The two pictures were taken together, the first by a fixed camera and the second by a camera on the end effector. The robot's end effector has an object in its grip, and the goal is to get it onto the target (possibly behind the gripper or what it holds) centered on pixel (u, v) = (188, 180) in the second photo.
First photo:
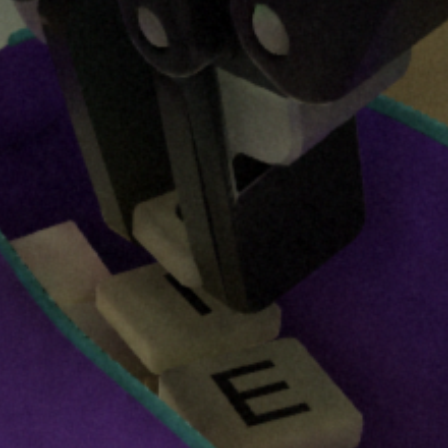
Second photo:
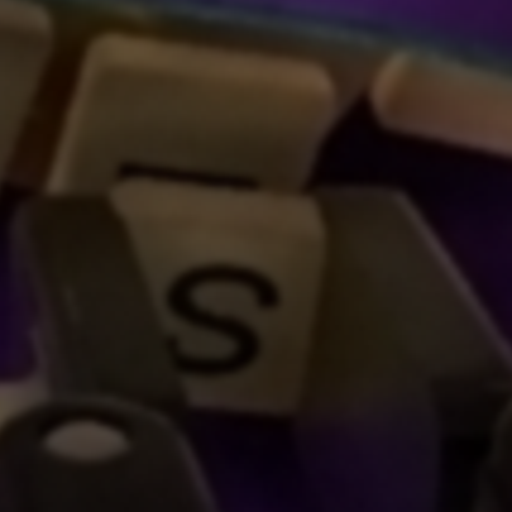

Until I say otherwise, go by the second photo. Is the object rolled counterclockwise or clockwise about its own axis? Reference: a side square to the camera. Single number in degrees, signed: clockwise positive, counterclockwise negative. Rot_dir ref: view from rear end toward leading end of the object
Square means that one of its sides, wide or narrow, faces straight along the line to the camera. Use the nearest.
+25
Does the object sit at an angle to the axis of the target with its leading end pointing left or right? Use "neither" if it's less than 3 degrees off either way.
neither
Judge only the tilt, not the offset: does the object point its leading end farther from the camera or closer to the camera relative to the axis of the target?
closer
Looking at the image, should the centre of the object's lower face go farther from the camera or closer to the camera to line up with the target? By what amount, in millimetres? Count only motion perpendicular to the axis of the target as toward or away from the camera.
5.5 mm closer
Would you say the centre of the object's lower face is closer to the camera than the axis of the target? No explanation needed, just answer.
no
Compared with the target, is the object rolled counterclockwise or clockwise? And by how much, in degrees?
0 degrees
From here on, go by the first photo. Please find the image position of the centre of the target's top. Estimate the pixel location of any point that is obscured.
(186, 292)
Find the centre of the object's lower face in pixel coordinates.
(215, 241)
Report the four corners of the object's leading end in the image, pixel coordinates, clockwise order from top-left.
(119, 225), (242, 194), (317, 257), (186, 292)
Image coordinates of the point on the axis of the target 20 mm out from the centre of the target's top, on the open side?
(190, 156)
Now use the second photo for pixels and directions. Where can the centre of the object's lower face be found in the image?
(205, 278)
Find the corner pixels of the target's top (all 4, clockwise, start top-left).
(98, 62), (343, 96), (272, 289), (40, 260)
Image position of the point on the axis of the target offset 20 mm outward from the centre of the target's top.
(231, 354)
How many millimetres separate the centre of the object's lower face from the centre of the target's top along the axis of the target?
5.3 mm
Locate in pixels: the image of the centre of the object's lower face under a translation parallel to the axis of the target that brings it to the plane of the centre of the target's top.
(195, 235)
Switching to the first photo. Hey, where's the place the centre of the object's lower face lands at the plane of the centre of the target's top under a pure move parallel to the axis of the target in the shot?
(214, 274)
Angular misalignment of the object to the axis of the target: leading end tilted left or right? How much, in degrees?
3 degrees left
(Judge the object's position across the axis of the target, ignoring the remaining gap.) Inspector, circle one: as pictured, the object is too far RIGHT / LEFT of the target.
Right
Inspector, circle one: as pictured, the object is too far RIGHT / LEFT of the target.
Right
